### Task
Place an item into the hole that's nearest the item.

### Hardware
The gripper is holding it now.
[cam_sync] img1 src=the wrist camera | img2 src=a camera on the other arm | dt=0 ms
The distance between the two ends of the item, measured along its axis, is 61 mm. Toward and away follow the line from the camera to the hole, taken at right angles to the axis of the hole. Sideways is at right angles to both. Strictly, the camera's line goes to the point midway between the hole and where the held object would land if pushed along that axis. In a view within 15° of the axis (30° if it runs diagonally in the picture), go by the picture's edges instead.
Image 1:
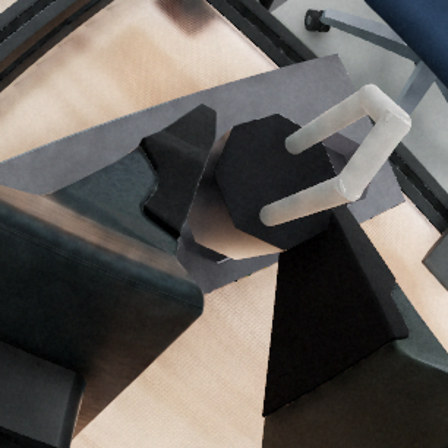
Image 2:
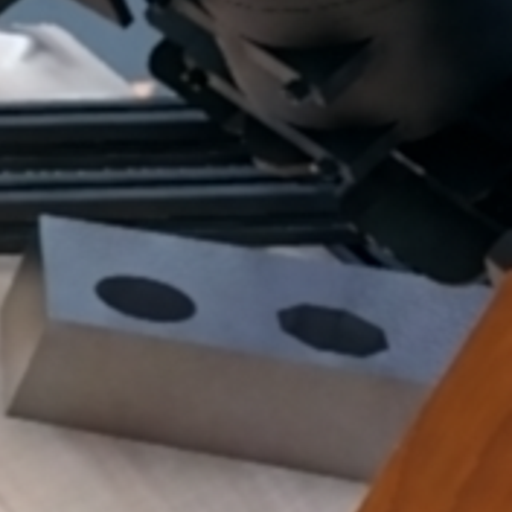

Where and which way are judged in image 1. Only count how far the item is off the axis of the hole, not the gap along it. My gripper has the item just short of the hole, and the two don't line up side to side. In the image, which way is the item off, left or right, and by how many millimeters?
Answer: Left, 1.9 mm

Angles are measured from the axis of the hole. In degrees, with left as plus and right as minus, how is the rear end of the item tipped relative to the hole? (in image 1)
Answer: -9°

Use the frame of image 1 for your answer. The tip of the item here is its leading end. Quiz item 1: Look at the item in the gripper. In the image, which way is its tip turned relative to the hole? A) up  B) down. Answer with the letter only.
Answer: B
